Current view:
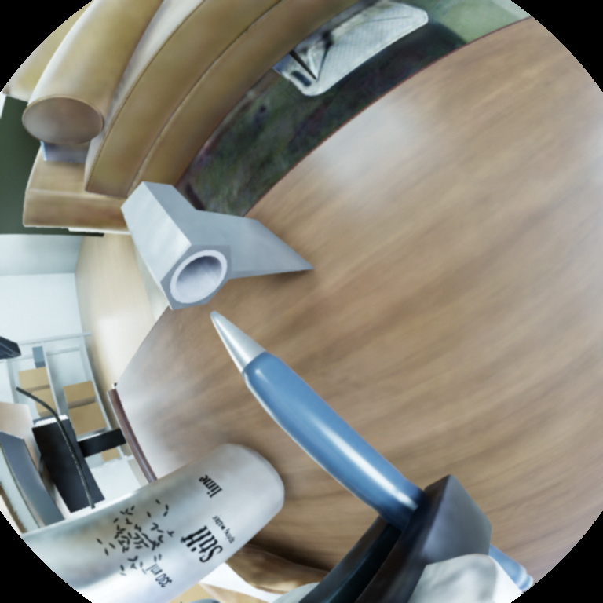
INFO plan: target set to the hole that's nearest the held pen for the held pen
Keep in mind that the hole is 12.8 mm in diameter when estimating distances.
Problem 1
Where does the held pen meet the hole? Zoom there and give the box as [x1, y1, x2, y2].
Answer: [130, 210, 380, 460]
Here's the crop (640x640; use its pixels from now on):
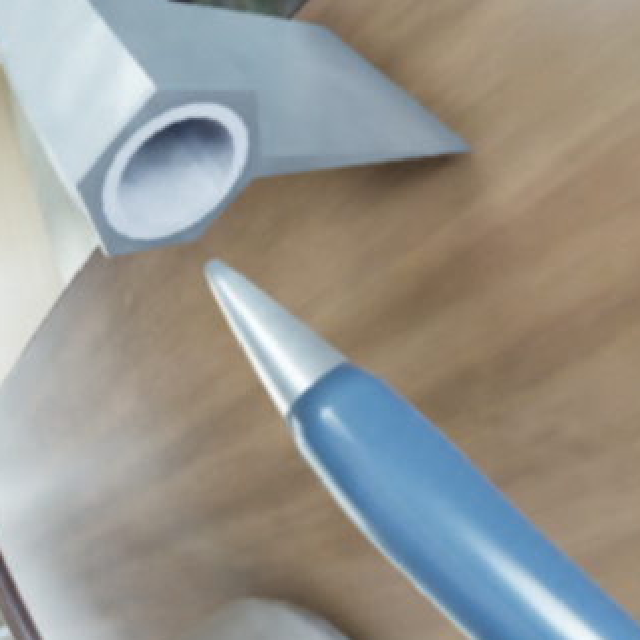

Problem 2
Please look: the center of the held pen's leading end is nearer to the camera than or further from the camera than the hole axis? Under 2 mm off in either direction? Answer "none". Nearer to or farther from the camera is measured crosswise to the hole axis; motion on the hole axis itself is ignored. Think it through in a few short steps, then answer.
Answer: Leading end at [208, 262], hole at [177, 174]
Gap along the axis ≈ 9.4 mm
Pushed straight in, it lands at [159, 195]
Its miss has a component of 4.5 px further from the camera
Scale that way ≈ 6.72 px/mm
Offset = 4.5 / 6.72 = 0.7 mm
Answer: none

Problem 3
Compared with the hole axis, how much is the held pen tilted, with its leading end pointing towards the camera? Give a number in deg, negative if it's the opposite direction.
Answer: 6

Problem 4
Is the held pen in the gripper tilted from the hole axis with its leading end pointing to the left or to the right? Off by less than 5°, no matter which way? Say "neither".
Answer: neither
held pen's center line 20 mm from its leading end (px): [360, 437]
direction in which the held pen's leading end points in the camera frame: [-0.69, -0.68, 0.26]
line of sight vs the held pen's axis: 63°
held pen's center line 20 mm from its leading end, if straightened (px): [353, 438]
